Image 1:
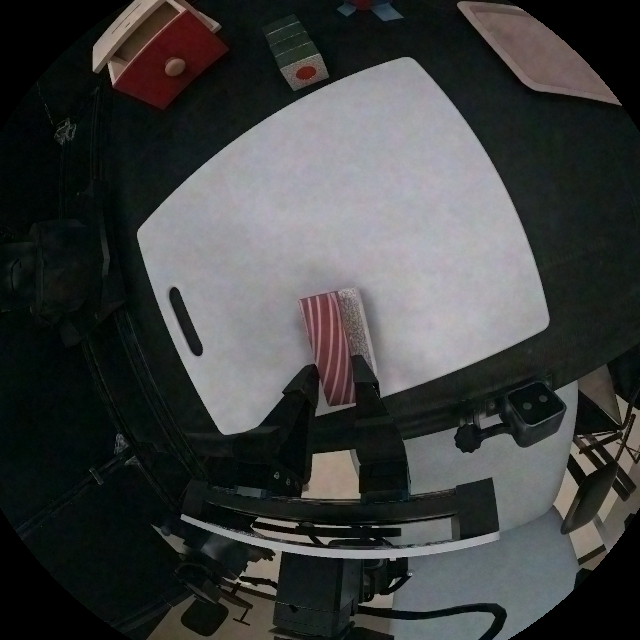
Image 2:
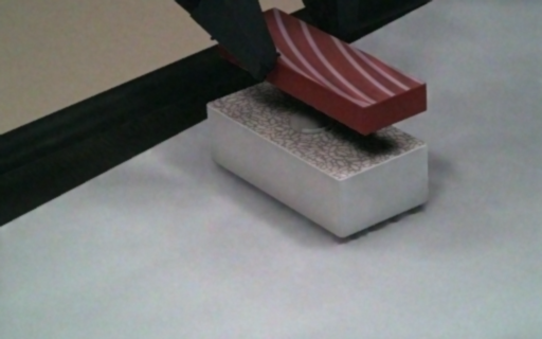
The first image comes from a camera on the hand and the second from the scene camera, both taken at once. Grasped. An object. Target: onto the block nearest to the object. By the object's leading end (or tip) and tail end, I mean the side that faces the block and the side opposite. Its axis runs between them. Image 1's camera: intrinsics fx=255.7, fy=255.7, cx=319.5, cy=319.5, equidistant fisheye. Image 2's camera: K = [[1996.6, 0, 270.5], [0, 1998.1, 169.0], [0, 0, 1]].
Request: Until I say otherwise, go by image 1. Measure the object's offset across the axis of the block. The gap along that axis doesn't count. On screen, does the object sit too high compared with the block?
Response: No

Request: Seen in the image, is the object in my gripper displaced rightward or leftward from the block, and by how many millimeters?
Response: Leftward, 3.4 mm
